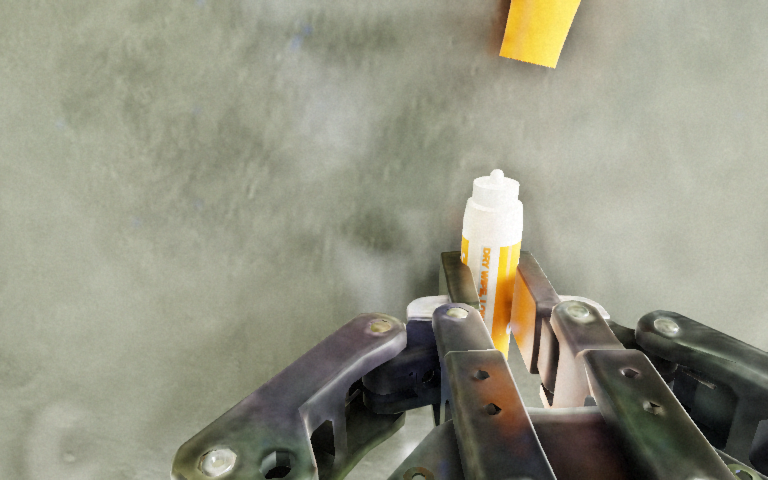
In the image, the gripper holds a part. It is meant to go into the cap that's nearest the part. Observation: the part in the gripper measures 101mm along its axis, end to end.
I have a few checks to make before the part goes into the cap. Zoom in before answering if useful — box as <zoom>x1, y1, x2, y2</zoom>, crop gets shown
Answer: <zoom>270, 0, 620, 350</zoom>
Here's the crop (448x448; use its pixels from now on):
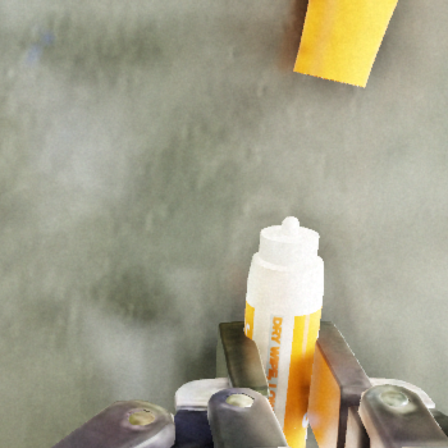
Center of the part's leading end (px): [291, 216]
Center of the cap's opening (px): [328, 79]
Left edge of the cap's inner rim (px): [296, 71]
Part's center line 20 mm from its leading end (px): [283, 300]
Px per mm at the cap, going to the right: 4.8
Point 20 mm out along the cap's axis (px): [301, 171]
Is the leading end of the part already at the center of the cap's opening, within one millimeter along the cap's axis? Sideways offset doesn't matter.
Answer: No
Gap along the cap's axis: 29 mm
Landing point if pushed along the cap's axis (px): [331, 79]
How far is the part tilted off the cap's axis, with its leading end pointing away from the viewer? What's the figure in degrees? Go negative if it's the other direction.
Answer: -6
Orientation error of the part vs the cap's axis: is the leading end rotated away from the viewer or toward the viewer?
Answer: Toward
